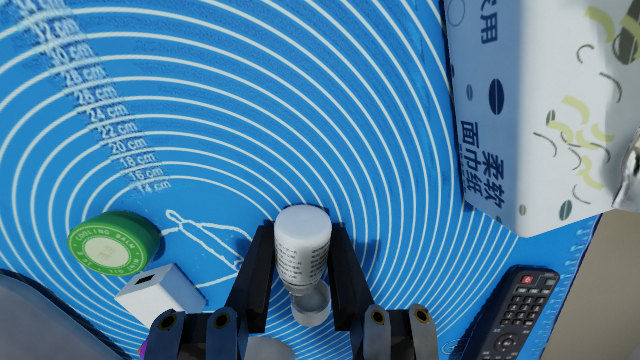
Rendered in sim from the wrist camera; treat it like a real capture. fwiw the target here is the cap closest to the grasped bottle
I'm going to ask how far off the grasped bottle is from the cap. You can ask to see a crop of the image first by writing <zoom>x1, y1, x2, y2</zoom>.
<zoom>190, 160, 360, 330</zoom>
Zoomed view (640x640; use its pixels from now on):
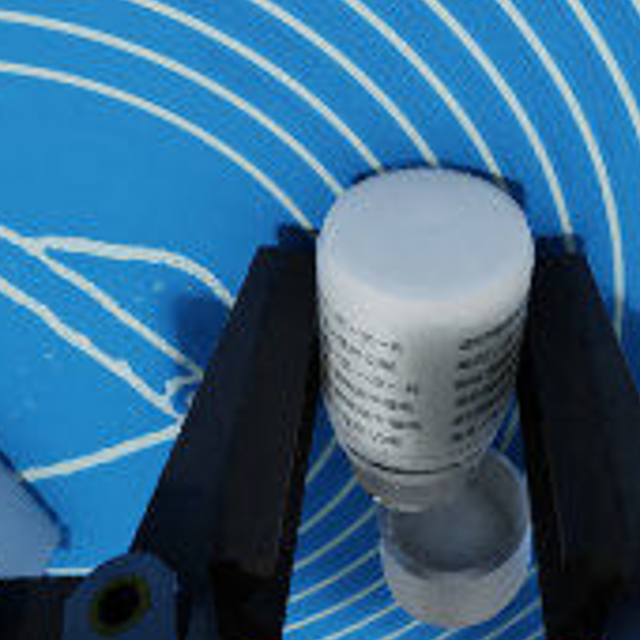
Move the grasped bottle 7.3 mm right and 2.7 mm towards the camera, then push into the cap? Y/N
No. Swing the grasped bottle's back end 5.4° left and 4.7° away from the camera, pivoting on its leading end. Then make that move, and slide it straight in.
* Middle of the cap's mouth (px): (453, 504)
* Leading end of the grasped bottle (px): (414, 452)
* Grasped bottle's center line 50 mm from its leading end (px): (426, 262)
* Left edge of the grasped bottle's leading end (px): (351, 456)
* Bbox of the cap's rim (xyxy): [386, 447, 520, 570]
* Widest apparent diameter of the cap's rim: 135 px
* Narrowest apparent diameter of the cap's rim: 122 px
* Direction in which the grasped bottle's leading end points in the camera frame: [-0.09, 0.88, 0.46]
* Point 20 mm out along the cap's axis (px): (450, 434)
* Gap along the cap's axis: 13.1 mm
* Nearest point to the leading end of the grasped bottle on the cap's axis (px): (451, 459)
